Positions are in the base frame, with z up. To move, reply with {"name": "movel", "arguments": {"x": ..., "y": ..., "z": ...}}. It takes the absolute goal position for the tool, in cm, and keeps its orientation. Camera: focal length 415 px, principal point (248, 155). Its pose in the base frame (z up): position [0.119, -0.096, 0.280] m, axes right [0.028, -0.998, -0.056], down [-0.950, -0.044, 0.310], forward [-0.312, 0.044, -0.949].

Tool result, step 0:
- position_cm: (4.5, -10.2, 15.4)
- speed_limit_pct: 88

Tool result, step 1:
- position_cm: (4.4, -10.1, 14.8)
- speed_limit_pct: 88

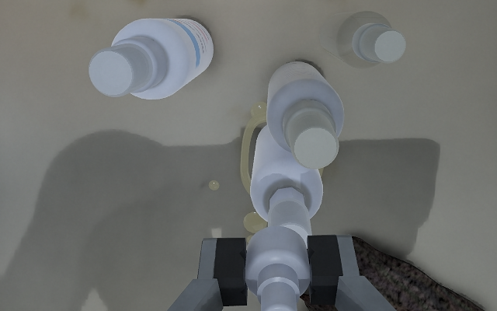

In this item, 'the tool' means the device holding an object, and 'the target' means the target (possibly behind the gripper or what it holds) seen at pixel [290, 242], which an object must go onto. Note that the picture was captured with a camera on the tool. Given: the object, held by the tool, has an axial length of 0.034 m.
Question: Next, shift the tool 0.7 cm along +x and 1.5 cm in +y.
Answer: {"name": "movel", "arguments": {"x": 5.1, "y": -8.6, "z": 14.8}}

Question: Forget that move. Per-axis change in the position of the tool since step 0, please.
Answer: (-0.1, 0.1, -0.6)
